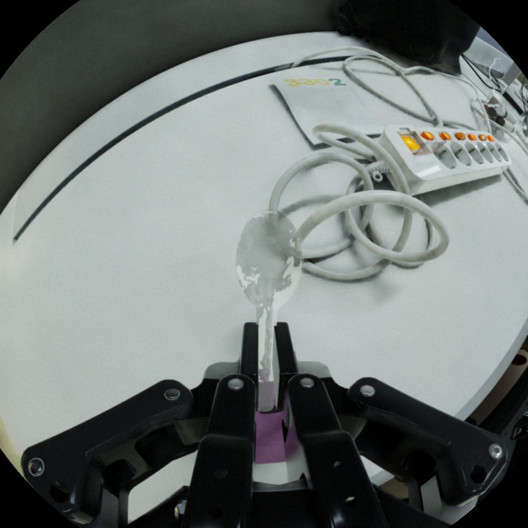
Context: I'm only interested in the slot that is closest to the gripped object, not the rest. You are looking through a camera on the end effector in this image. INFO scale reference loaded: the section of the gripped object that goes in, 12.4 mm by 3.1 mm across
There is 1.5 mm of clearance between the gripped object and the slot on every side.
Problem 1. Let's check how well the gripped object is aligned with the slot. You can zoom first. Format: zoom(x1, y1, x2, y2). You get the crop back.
zoom(230, 340, 330, 440)
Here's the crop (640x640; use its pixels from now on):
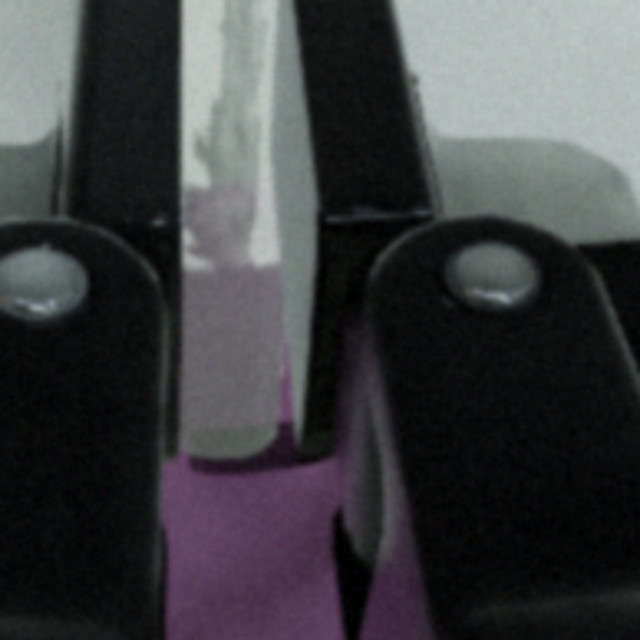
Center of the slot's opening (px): (265, 447)
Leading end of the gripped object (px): (211, 451)
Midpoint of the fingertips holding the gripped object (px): (228, 0)
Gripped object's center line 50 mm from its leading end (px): (229, 92)
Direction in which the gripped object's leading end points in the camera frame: [-0.03, 0.95, 0.30]
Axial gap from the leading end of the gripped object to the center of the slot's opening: 1 mm
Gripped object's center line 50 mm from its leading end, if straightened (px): (81, 99)
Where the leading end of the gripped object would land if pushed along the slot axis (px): (212, 454)
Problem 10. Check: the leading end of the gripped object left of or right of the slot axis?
Left
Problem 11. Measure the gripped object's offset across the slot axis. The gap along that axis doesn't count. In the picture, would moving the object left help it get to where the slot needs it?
No
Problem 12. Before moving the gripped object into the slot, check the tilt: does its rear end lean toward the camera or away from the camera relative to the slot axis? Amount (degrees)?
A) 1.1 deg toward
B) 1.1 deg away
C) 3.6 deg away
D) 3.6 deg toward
D
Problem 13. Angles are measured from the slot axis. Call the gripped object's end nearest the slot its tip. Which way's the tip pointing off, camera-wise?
Away from the camera.
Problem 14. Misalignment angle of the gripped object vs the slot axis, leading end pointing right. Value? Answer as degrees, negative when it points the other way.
-12.9
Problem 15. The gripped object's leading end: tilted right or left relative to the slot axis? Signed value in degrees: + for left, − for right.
+12.9
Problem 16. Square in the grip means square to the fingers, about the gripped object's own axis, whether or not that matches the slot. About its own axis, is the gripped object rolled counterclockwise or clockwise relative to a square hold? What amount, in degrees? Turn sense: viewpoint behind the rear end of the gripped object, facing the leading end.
Clockwise, 8.1 deg
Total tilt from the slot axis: 13.4 deg
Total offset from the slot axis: 5 mm
